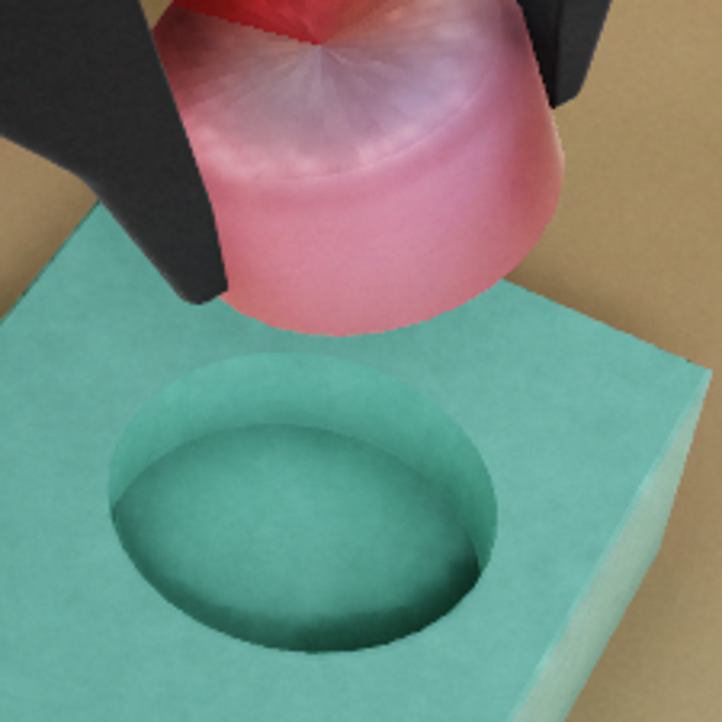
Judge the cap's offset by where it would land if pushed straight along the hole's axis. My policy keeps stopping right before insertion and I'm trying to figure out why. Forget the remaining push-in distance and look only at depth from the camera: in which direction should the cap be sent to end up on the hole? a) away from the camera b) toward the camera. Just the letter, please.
b
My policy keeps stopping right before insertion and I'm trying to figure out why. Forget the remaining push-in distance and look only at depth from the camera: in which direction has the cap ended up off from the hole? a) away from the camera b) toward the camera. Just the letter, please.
a
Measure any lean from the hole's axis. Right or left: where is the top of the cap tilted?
left
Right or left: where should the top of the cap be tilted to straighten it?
right
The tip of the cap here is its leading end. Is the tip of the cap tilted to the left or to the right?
The tip is tilted to the right.
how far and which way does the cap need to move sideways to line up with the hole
1.4 mm left
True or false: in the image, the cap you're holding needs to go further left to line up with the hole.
True
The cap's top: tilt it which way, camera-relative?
Away from the camera.
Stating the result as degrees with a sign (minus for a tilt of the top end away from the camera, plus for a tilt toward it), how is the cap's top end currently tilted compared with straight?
+3°
